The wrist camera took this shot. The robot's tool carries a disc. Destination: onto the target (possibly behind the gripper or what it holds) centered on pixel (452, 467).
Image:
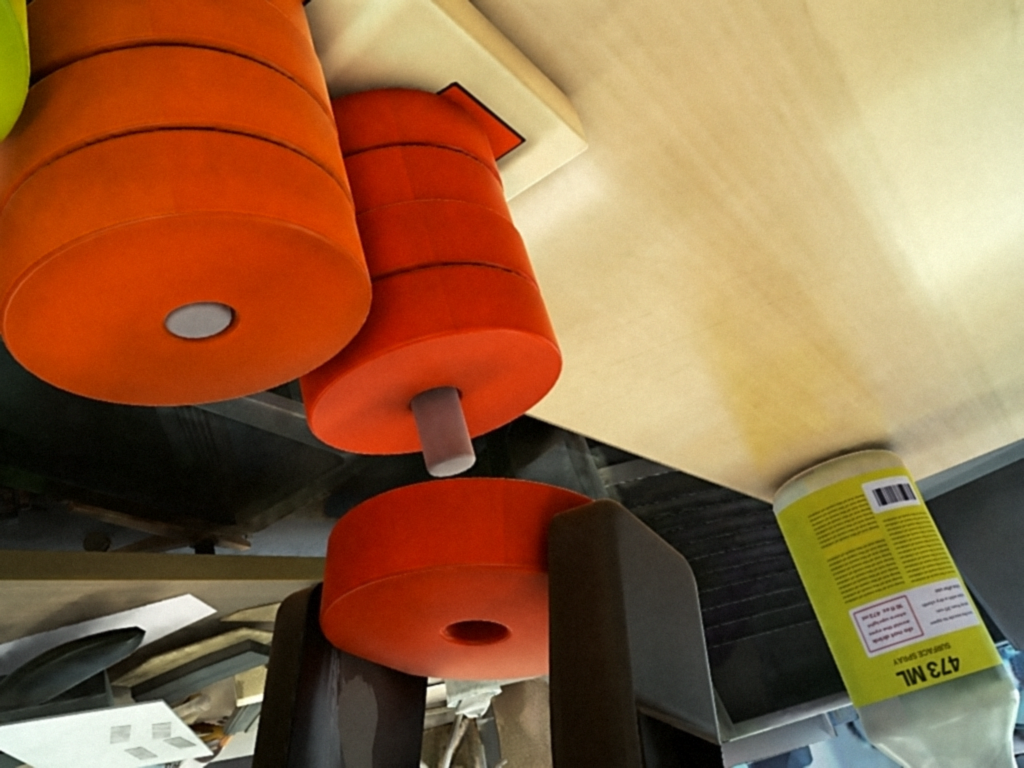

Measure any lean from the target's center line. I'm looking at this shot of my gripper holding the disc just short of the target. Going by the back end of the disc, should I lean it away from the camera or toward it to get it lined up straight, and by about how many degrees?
Away from the camera, 11°

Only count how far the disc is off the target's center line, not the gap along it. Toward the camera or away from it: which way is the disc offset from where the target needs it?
Toward

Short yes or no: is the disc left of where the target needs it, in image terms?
No

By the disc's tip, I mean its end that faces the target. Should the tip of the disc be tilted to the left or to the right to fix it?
The tip should be tilted to the left.

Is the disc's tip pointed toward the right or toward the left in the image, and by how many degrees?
Toward the right, 14°
